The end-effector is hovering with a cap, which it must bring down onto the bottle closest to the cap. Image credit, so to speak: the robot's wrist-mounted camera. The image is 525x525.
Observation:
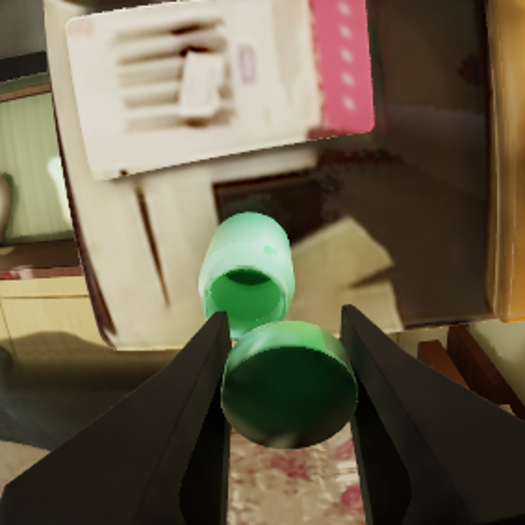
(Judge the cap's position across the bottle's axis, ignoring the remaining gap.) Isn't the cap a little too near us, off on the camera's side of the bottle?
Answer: No
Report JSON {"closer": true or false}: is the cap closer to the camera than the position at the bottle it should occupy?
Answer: {"closer": false}
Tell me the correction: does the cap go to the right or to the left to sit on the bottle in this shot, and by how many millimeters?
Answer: To the left, 11.1 millimeters
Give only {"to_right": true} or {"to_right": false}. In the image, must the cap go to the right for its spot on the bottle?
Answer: {"to_right": false}
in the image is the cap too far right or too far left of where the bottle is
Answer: too far right
